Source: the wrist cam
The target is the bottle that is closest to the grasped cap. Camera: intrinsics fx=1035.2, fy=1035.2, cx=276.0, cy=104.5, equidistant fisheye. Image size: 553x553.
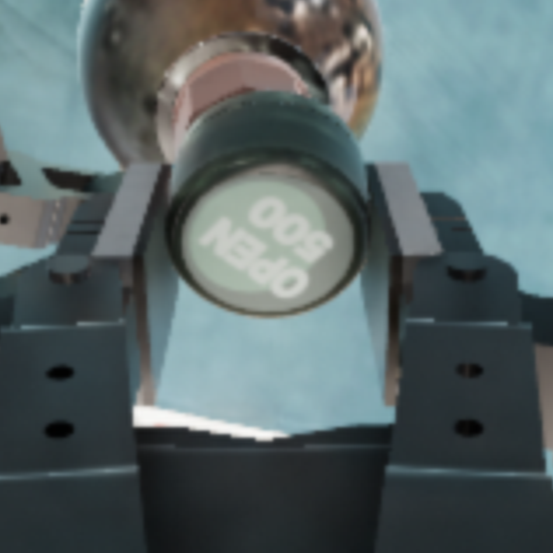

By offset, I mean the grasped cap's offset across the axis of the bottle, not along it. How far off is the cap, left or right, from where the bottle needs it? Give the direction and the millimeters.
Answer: 2.2 mm right
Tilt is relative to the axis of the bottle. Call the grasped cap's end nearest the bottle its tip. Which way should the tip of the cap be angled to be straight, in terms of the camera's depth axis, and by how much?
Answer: Away from the camera, 7°
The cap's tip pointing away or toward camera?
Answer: toward
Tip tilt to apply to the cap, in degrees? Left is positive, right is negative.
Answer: +8°
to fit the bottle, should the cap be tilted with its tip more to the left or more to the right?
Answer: left
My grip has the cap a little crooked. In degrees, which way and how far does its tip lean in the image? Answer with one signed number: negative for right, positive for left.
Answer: -8°
